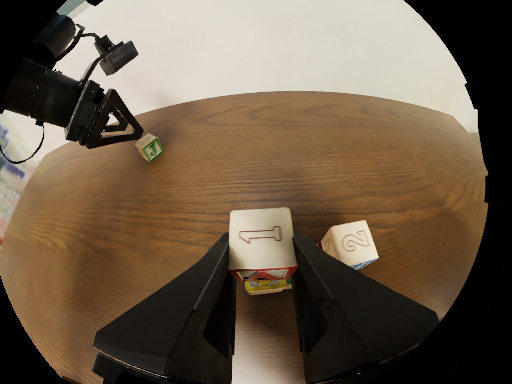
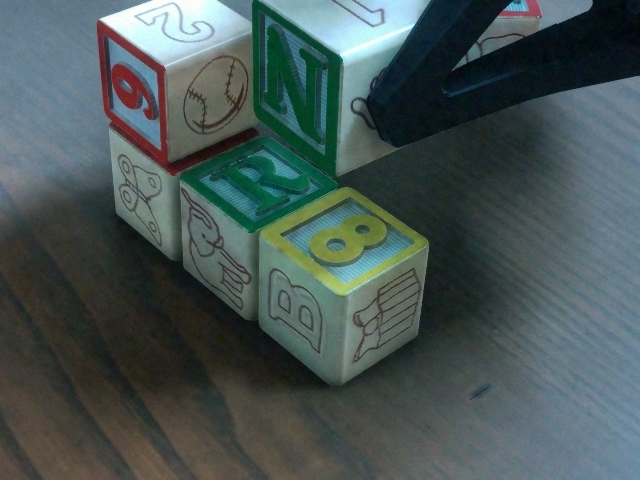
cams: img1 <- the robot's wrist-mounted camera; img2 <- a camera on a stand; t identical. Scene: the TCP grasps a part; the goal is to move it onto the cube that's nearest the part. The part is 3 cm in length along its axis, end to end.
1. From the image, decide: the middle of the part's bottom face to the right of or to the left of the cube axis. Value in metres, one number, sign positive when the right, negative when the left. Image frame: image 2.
-0.001
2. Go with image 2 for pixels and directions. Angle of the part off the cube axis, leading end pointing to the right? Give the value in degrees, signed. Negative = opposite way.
1
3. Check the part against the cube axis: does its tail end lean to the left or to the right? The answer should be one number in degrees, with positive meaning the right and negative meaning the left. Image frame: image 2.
-1
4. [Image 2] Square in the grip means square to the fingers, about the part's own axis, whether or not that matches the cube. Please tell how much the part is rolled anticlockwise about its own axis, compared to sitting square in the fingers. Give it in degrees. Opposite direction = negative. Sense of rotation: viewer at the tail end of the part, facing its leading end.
-1
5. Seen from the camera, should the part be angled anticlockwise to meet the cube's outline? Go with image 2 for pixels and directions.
Yes
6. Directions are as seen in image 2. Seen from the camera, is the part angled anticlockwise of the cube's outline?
No
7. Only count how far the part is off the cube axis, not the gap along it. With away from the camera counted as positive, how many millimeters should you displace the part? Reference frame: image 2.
1 mm
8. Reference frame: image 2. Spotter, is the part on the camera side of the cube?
Yes
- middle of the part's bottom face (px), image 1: [262, 256]
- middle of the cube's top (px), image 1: [263, 270]
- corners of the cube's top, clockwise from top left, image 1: [242, 254], [280, 249], [287, 287], [245, 292]
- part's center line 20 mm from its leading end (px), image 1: [261, 244]
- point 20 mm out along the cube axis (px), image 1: [263, 264]
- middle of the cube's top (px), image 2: [344, 237]
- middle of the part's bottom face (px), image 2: [347, 125]
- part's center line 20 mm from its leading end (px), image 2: [351, 45]
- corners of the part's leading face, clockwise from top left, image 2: [252, 116], [358, 74], [443, 133], [335, 182]
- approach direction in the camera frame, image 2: [-0.04, 0.77, 0.64]
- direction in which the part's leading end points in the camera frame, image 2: [-0.03, 0.76, 0.64]
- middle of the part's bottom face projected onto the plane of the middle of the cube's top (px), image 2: [339, 240]
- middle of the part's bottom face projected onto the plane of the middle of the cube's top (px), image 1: [263, 268]
